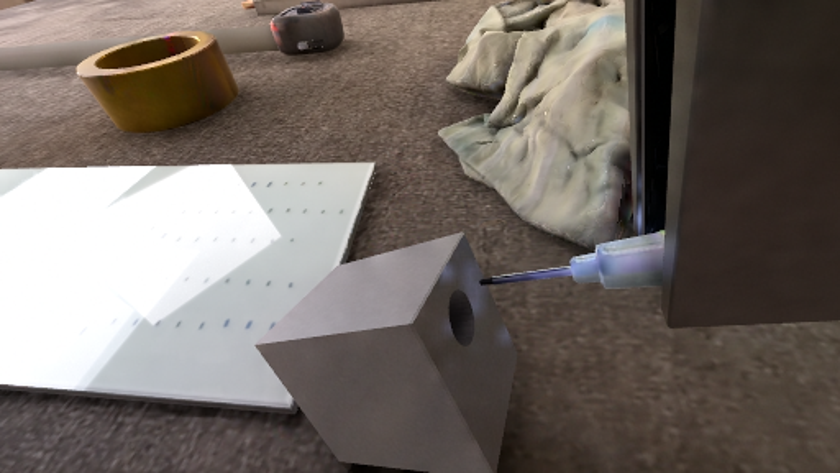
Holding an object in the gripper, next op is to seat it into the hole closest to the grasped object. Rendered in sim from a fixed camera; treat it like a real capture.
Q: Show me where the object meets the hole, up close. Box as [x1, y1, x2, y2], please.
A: [400, 120, 660, 380]
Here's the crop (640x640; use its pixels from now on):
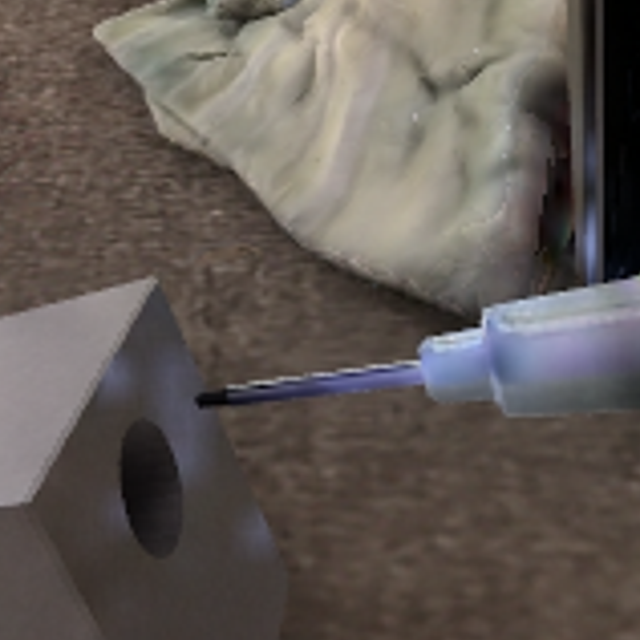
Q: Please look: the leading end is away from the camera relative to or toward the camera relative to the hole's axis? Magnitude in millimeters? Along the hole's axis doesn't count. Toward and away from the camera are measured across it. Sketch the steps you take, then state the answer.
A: Leading end at x=195, y=401, hole at x=153, y=487
Gap along the axis ≈ 5.4 mm
Pushed straight in, it lands at x=141, y=411
Its miss has a component of 1.1 px away from the camera
Scale that way ≈ 4.81 px/mm
Offset = 1.1 / 4.81 = 0.2 mm
Final answer: away, 0.2 mm
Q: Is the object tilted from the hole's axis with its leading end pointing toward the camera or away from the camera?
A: toward
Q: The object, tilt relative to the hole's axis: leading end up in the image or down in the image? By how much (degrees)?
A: up, 3 deg
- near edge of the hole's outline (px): x=121, y=495
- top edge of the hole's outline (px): x=141, y=418
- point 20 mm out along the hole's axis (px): x=380, y=456
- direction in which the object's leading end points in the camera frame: [-0.89, 0.18, 0.42]
